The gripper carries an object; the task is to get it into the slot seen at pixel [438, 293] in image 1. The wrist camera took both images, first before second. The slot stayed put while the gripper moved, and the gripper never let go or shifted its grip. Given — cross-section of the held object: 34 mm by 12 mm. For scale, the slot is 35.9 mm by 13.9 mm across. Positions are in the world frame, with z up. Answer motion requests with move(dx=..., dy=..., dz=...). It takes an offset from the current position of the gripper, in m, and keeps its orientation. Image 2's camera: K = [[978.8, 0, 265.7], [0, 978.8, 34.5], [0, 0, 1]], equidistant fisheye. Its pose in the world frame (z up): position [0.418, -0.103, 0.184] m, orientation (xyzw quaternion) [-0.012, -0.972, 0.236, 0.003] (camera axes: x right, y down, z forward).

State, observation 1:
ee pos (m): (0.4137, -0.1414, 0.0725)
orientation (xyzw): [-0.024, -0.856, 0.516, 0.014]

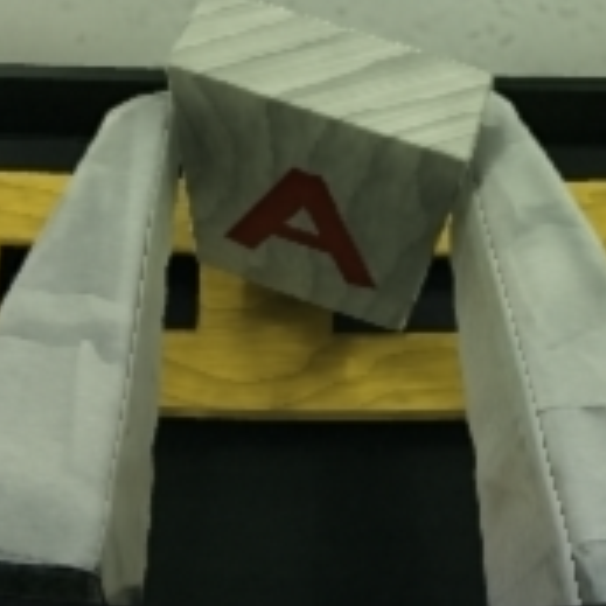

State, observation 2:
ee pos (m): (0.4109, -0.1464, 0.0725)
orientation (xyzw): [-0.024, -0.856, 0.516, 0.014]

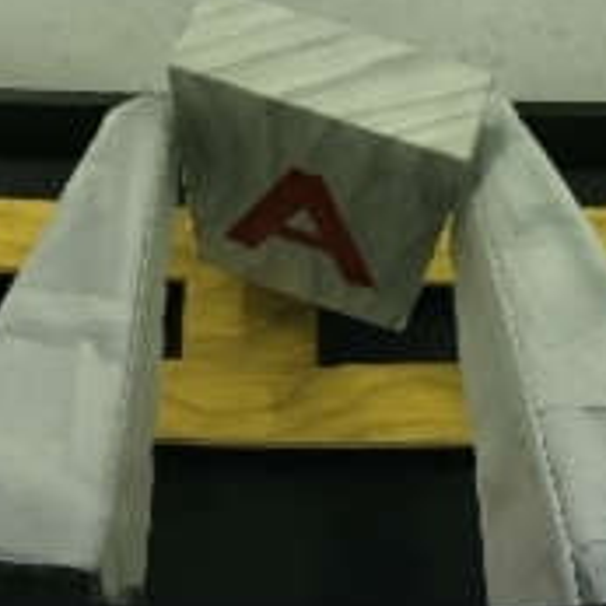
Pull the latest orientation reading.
[-0.024, -0.856, 0.516, 0.014]
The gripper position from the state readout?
(0.4109, -0.1464, 0.0725)
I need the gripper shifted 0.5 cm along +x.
move(dx=0.0050, dy=0.0000, dz=0.0000)
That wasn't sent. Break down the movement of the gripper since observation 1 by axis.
(-0.0028, -0.0050, 0.0000)
